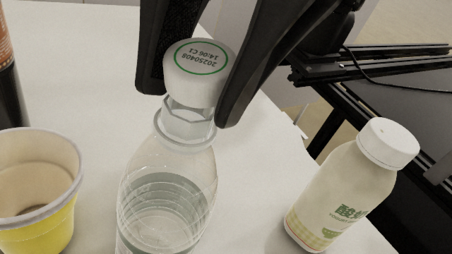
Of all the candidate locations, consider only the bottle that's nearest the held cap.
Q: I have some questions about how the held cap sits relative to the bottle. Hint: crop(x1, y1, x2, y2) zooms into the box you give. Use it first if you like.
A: crop(100, 40, 230, 170)
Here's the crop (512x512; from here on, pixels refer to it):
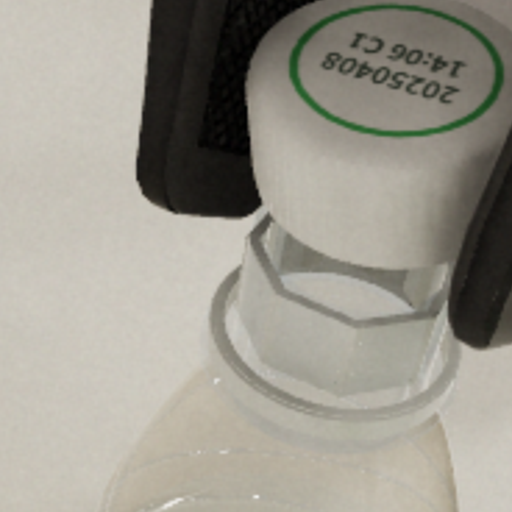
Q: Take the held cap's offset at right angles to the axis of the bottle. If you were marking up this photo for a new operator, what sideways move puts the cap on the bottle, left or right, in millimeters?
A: Left, 1.8 mm
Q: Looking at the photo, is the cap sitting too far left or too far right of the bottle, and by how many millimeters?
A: Too far right, 1.8 mm
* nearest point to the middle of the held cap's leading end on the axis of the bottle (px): [375, 179]
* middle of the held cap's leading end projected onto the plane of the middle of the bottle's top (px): [377, 238]
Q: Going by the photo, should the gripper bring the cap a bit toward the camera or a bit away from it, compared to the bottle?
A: A bit toward the camera, 2.8 mm.
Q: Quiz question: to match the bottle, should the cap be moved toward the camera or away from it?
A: Toward it
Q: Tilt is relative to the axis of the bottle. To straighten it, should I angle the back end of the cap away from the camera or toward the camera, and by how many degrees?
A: Away from the camera, 9.1 degrees
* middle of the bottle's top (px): [358, 248]
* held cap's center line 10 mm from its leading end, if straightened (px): [414, 94]
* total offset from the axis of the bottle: 3.3 mm
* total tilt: 13.3 deg
